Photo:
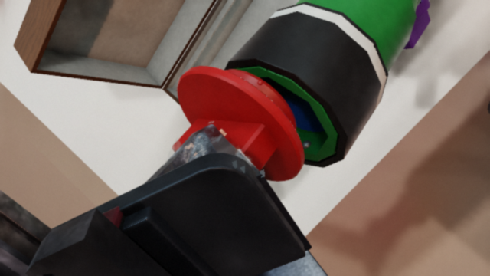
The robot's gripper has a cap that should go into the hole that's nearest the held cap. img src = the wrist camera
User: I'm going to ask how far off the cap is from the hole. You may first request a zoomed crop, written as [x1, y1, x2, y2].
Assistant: [150, 20, 380, 250]
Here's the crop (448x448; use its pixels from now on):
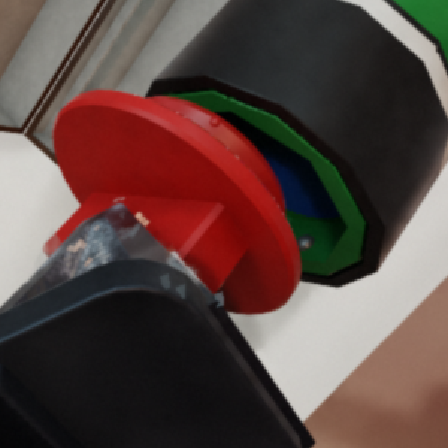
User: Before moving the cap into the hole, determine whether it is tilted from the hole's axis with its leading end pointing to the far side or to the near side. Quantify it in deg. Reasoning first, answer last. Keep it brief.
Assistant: If it were straight, the cap would be seen about 62° from end-on
It's seen about 59° from end-on
Its rear end leans 62 - 59 = 3° to the near side, so its leading end points to the far side
Final answer: 3° to the far side
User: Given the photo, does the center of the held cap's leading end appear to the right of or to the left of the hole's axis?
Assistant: Left
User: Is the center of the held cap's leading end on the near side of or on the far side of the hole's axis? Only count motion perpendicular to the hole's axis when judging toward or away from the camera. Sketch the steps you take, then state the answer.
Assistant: Leading end at (203, 172), hole at (250, 190)
Gap along the axis ≈ 5.0 mm
Pushed straight in, it lands at (216, 156)
Its miss has a component of 5.7 px to the near side
Scale that way ≈ 2.35 px/mm
Offset = 5.7 / 2.35 = 2.4 mm
Final answer: Near side
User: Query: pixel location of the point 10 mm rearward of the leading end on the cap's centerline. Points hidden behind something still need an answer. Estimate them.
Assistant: (175, 205)
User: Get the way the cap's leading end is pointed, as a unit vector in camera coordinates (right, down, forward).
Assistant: [0.57, -0.70, 0.44]
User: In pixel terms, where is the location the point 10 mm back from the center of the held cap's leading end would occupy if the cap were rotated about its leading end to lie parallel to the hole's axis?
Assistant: (175, 206)
